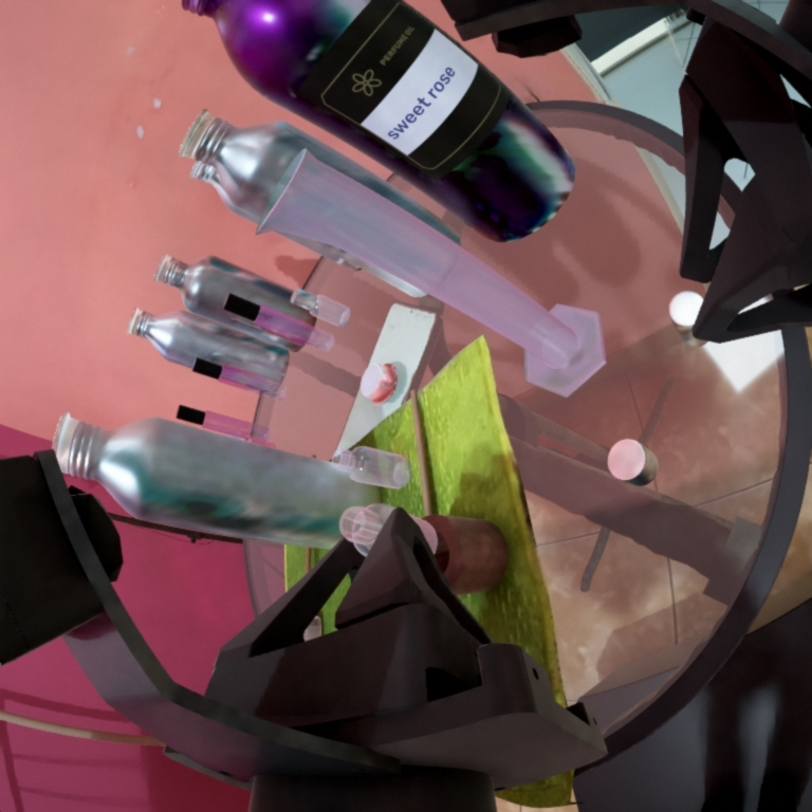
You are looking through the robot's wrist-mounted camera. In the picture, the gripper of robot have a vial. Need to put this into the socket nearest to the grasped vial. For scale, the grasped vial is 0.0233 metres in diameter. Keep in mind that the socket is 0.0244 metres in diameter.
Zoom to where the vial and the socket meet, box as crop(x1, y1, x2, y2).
crop(270, 440, 490, 660)
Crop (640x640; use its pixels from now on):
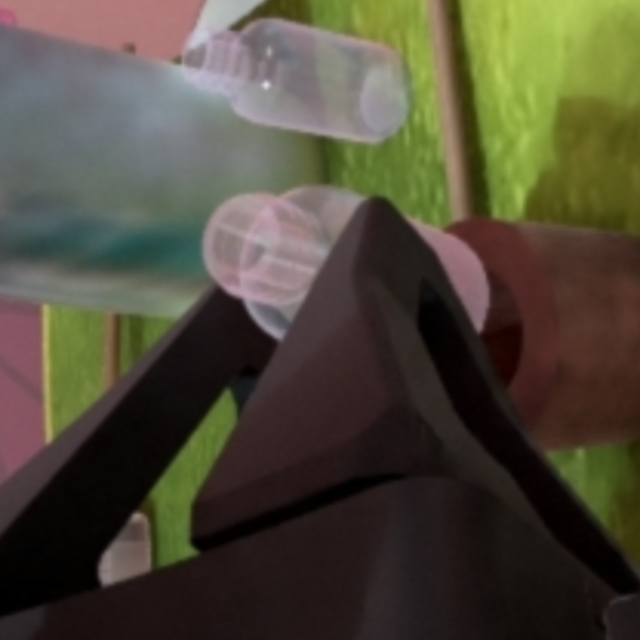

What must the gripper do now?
Tilt the vial's back end 6.5° down in the image and 19.9° away from the camera, pivoting on its leading end. Move the vial 5 mm down in the image and 3 mm towards the camera. Then push it straight in.

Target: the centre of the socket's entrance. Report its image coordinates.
(468, 337)

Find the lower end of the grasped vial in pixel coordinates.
(428, 303)

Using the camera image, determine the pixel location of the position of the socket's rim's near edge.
(523, 339)

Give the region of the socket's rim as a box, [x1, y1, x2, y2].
[418, 265, 522, 410]

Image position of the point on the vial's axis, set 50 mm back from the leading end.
(249, 243)

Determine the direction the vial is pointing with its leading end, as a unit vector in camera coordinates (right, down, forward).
[0.48, 0.43, 0.76]

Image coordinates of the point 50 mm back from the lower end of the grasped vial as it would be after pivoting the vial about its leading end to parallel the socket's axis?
(157, 281)

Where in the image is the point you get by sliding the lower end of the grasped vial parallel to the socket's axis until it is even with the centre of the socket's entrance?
(458, 304)

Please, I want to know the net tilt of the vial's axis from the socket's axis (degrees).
20.9°
